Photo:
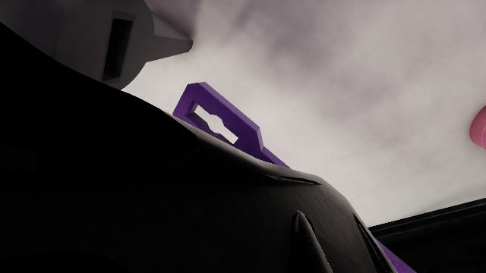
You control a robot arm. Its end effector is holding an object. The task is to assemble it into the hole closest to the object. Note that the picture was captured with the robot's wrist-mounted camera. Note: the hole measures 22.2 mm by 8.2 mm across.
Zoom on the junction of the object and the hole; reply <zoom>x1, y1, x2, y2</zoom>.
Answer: <zoom>30, 30, 250, 250</zoom>
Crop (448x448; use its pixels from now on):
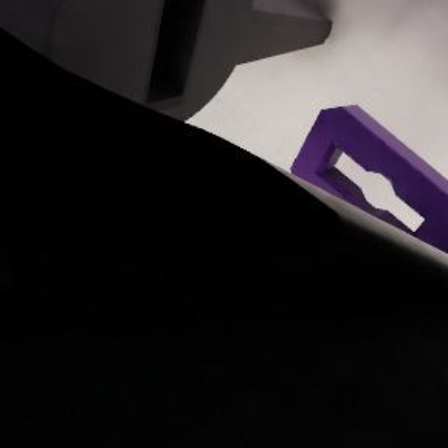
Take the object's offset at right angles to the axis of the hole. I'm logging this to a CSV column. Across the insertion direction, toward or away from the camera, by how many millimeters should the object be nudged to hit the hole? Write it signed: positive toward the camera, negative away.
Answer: 3.9
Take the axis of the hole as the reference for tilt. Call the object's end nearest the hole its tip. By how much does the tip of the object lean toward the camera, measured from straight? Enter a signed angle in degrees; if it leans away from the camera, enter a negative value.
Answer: -8.7°
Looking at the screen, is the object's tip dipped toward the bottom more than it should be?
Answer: No
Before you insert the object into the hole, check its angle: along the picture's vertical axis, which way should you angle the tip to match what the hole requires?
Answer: Down
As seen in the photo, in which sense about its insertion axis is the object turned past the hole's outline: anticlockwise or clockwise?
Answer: clockwise
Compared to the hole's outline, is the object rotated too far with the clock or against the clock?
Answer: with
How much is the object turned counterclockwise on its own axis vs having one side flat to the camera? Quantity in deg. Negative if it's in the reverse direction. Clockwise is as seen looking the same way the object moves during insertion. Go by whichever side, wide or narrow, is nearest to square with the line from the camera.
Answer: 29.1
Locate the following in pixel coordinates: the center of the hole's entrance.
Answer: [176, 44]
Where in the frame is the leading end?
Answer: [313, 138]
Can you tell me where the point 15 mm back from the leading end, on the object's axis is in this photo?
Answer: [373, 188]
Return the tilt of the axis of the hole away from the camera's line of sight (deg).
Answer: 57.4
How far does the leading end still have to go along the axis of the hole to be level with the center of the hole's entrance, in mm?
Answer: 25.7 mm
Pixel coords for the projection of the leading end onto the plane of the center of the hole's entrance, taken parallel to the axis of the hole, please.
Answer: [188, 55]
